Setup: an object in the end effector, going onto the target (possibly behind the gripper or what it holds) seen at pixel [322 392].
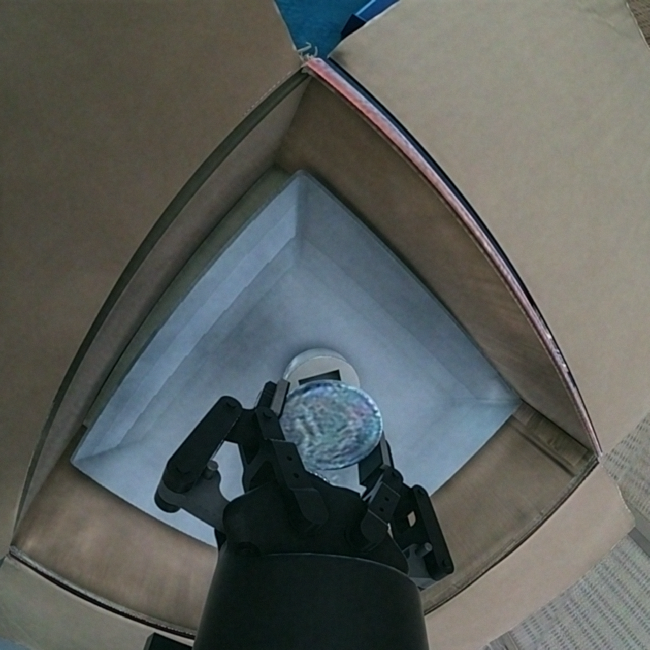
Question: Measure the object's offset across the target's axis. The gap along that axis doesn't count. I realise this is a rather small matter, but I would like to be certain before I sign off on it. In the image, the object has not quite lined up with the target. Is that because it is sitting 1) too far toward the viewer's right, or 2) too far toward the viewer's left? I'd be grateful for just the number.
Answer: 2

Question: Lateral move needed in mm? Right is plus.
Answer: 5.6 mm

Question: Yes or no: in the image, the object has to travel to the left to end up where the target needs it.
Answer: No

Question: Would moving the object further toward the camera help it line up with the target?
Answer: No

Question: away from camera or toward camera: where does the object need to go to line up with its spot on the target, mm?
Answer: away from camera, 10.2 mm

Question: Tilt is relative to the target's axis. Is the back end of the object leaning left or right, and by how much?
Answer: Left, 12°
